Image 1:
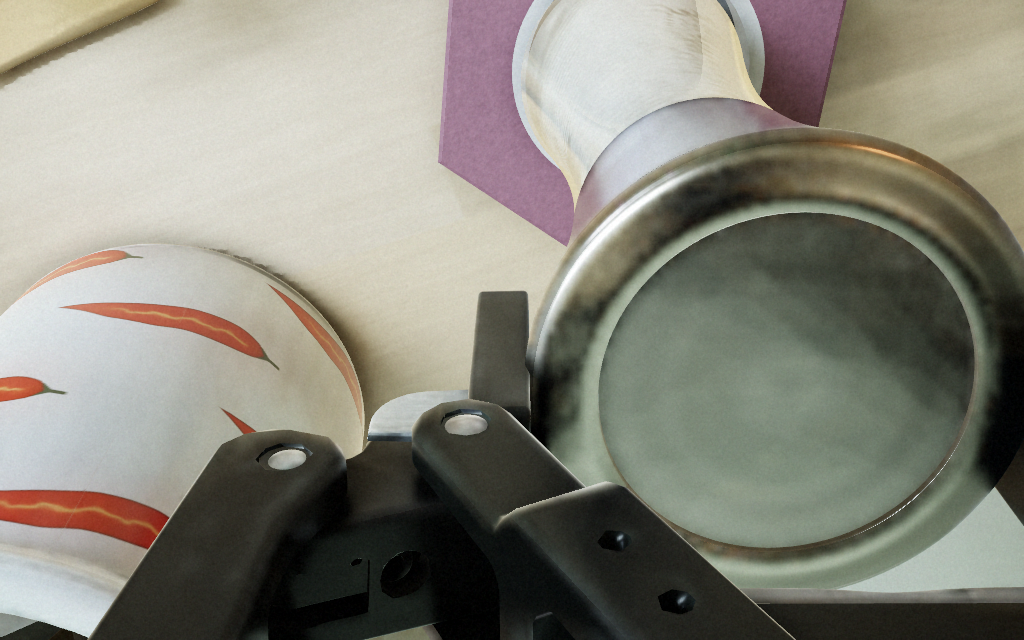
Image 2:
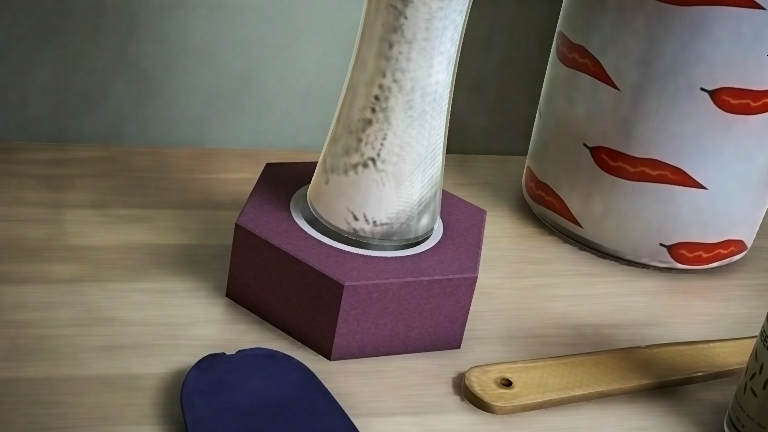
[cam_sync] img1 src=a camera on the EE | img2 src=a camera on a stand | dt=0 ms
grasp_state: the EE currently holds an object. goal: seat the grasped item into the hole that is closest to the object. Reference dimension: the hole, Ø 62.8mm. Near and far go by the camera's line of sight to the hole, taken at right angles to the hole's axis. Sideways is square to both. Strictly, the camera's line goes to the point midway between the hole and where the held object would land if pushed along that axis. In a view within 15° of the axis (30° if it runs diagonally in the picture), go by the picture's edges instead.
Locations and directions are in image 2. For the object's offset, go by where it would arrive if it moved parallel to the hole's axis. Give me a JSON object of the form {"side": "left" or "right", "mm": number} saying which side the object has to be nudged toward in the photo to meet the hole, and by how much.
{"side": "left", "mm": 2}
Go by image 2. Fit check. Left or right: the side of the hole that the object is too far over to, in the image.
Right
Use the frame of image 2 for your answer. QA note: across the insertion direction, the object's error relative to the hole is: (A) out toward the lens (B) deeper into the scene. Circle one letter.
B
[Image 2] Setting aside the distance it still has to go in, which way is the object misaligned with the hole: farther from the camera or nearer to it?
Farther
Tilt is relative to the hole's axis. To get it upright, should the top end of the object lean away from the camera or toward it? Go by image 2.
away
